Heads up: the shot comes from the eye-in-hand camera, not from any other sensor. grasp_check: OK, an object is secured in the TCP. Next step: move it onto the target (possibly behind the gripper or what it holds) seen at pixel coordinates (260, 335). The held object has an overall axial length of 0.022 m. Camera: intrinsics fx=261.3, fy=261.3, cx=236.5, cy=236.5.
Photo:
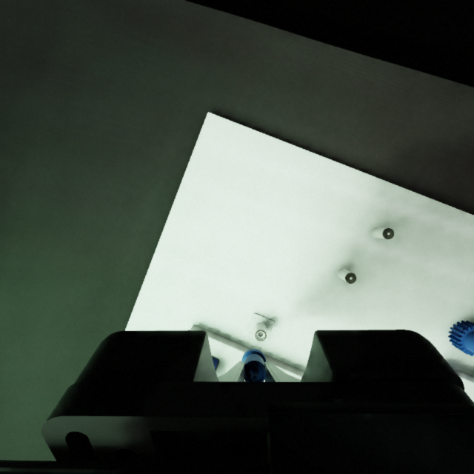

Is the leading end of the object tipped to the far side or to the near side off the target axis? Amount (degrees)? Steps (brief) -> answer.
If it were straight, the object would be seen about 29° from end-on
It's seen about 25° from end-on
Its rear end leans 29 - 25 = 4° to the near side, so its leading end points to the far side
Answer: far side, 4 deg

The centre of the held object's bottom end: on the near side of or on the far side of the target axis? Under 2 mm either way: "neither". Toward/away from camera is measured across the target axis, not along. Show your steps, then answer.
Leading end at (254, 360), target at (260, 335)
Gap along the axis ≈ 33.3 mm
Pushed straight on, it lands at (254, 336)
Its miss has a component of 0.6 px to the far side
Scale that way ≈ 1.33 px/mm
Offset = 0.6 / 1.33 = 0.5 mm
Answer: neither

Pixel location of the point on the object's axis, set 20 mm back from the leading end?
(254, 377)

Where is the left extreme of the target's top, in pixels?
(254, 335)

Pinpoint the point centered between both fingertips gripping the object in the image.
(253, 367)

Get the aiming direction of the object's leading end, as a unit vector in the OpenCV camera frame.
[0.05, 0.00, 1.00]

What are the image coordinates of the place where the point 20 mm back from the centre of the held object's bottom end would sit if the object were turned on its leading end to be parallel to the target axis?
(253, 380)
